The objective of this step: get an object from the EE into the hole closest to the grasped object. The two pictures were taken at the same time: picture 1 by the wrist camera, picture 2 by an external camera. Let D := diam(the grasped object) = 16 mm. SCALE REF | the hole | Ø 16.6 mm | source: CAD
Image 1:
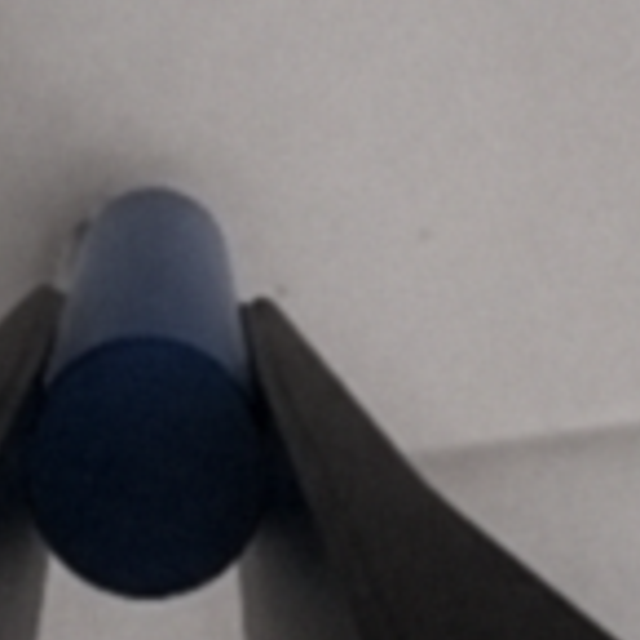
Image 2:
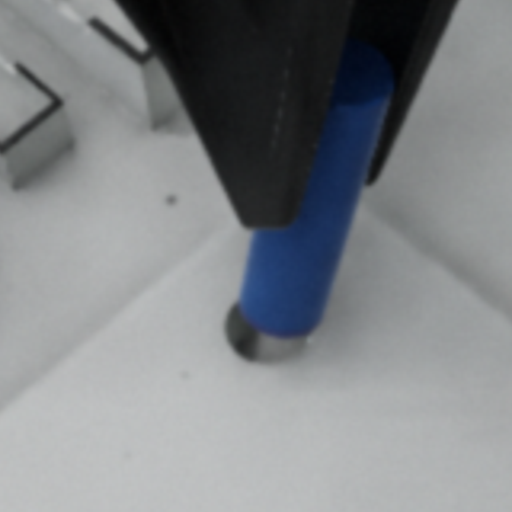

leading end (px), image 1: (154, 263)
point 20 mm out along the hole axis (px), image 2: (264, 263)
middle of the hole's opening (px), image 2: (268, 324)
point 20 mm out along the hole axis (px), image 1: (171, 332)
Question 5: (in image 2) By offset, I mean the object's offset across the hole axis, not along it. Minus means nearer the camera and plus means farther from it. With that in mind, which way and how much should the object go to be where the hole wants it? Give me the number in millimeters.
+4 mm
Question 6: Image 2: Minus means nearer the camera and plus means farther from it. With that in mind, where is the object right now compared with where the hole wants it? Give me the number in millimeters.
-4 mm
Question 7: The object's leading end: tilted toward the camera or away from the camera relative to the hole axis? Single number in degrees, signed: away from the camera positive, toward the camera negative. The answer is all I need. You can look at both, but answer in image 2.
-9
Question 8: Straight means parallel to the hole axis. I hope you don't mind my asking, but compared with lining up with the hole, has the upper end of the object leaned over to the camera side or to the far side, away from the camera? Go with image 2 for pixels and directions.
Far side
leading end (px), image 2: (281, 306)
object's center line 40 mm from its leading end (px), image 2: (327, 125)
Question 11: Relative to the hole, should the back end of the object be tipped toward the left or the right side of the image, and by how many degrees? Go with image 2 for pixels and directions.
Toward the left side, 12 degrees
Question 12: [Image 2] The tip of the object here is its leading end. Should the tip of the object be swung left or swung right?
It should be swung right.
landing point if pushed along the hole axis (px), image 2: (283, 340)
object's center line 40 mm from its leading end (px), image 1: (148, 410)
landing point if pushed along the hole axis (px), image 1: (130, 236)
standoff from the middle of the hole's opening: 12 mm
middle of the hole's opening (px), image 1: (127, 276)
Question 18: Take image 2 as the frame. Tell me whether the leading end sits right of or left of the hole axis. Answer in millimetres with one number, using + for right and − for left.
3
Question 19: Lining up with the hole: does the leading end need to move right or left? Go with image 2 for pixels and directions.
left
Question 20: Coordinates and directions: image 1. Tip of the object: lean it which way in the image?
Left
